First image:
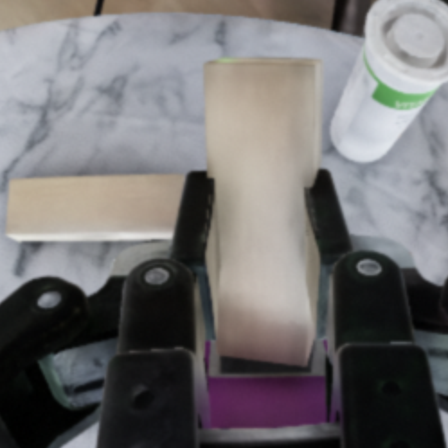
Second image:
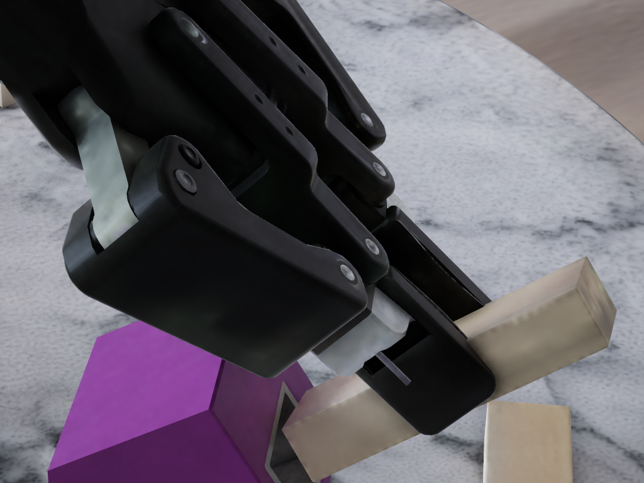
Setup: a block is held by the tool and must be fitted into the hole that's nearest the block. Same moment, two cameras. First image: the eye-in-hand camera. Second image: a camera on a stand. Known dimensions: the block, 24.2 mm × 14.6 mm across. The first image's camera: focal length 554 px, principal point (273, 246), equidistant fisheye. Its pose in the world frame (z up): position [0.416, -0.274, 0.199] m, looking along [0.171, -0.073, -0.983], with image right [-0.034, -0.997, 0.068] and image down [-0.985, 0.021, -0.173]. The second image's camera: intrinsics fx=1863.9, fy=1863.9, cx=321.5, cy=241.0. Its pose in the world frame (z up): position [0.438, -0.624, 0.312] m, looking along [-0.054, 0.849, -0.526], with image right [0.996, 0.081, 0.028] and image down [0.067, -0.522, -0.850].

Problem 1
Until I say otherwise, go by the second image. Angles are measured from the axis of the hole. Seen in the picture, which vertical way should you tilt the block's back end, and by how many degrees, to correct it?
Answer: Down, 5°
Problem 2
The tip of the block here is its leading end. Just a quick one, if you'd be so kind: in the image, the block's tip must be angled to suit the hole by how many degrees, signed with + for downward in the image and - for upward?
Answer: -5°
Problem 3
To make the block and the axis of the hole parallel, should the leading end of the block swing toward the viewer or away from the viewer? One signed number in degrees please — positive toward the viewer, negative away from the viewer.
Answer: 1
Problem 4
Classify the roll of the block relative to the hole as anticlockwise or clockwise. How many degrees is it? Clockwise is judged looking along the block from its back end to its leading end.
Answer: 16 degrees clockwise
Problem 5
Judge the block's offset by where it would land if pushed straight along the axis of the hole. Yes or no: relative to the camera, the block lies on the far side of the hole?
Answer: No
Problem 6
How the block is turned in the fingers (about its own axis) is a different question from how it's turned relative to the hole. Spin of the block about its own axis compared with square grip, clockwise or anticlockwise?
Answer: Clockwise
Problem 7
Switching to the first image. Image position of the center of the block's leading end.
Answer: (266, 346)
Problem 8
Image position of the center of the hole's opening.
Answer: (268, 355)
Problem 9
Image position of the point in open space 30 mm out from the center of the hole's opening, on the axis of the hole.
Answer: (271, 256)
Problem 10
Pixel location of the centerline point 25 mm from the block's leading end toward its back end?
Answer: (266, 263)
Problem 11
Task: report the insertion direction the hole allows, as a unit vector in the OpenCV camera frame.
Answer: [-0.03, 0.94, 0.34]
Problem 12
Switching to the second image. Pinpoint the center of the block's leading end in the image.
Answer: (309, 436)
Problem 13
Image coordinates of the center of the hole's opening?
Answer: (296, 456)
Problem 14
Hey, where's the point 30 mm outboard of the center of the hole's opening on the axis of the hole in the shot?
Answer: (411, 414)
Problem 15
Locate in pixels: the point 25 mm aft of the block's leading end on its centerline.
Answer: (401, 392)
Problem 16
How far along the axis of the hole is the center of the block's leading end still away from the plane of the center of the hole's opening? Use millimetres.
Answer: 5 mm
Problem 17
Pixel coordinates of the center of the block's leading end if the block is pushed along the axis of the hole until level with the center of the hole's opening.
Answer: (289, 443)
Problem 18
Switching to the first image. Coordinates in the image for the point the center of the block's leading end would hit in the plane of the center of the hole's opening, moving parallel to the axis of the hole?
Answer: (266, 362)
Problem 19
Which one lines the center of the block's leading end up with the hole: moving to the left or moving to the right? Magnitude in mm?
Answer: 1 mm right
